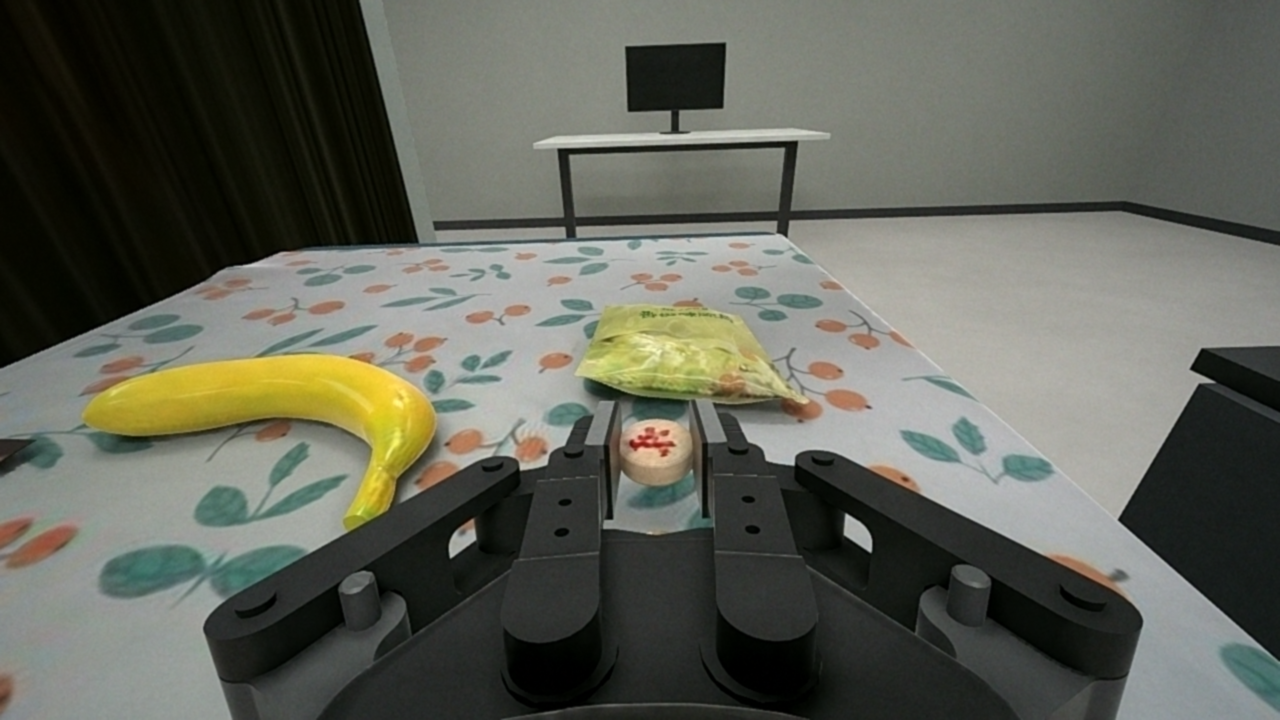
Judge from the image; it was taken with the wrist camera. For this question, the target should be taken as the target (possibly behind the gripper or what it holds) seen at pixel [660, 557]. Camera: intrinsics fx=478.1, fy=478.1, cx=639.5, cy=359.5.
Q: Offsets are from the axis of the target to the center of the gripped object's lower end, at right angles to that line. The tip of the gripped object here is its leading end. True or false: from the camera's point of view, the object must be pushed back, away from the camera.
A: False

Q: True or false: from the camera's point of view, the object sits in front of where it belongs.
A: False

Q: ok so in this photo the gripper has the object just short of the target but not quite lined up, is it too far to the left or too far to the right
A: too far to the left

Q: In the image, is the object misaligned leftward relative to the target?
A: Yes
